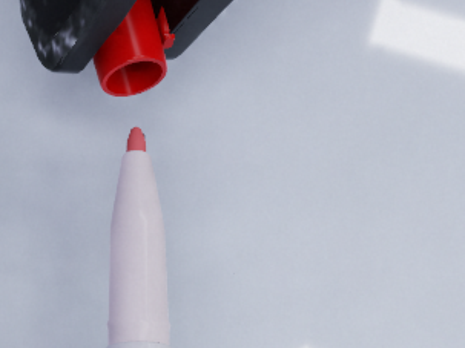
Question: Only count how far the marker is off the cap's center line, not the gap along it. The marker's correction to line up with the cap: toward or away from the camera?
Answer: Away
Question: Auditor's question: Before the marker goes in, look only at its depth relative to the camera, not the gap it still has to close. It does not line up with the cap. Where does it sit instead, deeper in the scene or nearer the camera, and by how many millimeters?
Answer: Nearer the camera, 2.9 mm
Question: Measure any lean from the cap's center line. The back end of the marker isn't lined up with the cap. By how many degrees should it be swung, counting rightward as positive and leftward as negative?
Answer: +14°
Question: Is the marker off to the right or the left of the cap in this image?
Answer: The left
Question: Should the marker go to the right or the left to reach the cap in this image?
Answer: The right
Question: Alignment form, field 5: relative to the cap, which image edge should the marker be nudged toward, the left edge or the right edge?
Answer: Right edge
